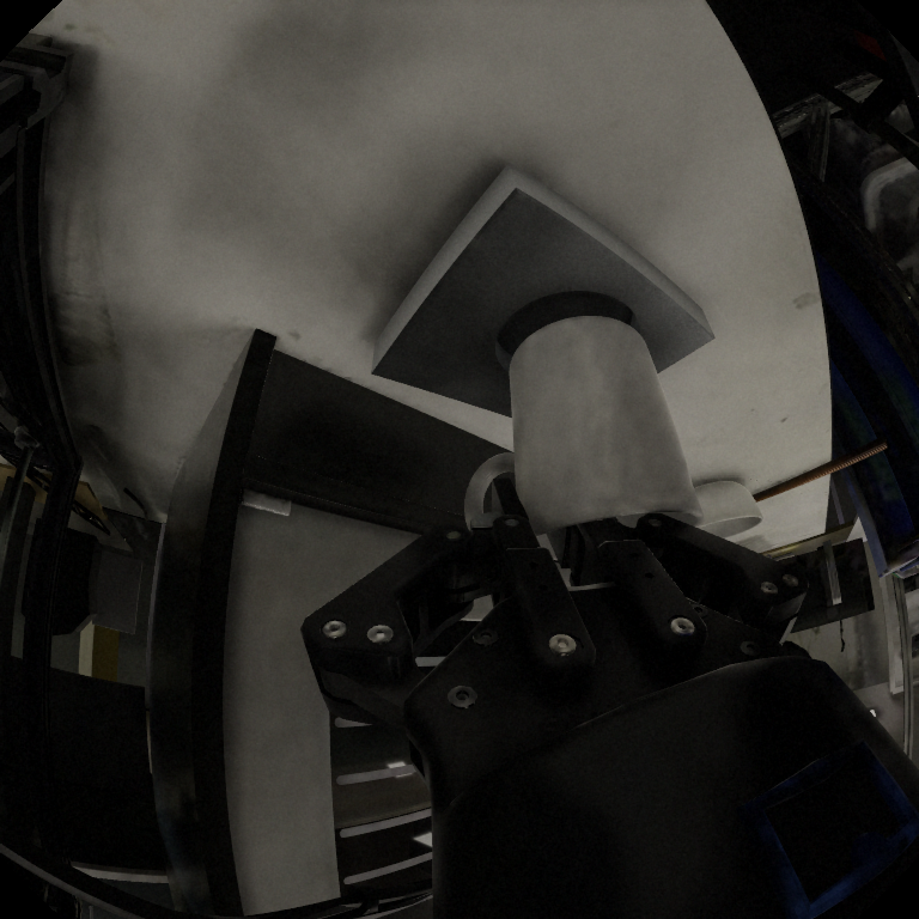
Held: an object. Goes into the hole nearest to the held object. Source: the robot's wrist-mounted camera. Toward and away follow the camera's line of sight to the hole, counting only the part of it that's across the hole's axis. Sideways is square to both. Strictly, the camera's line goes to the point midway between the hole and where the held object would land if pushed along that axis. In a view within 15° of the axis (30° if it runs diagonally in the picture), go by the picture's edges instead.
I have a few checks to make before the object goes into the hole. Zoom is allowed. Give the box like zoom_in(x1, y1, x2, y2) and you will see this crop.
zoom_in(410, 210, 820, 620)
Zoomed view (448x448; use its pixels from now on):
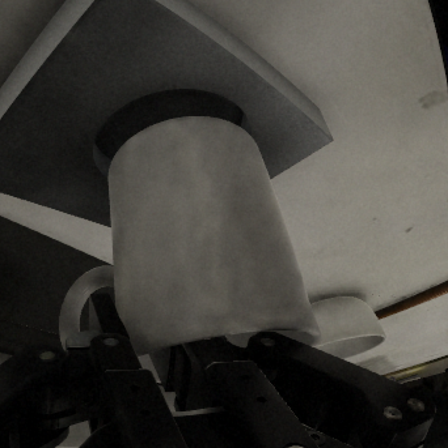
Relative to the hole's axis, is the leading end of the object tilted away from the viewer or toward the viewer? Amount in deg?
1° toward
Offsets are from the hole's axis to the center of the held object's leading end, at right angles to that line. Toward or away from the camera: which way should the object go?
Toward the camera
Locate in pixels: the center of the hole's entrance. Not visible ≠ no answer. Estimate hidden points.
(173, 148)
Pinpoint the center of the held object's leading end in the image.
(183, 163)
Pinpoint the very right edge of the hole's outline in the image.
(251, 133)
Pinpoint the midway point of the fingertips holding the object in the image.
(126, 316)
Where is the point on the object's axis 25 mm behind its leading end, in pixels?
(194, 214)
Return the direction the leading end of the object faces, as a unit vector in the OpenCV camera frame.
[-0.03, -0.91, 0.41]
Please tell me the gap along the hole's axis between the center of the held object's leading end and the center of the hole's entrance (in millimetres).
7
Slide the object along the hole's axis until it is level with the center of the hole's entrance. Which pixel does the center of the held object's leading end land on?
(180, 150)
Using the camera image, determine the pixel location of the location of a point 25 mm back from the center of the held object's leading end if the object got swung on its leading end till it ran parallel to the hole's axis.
(193, 214)
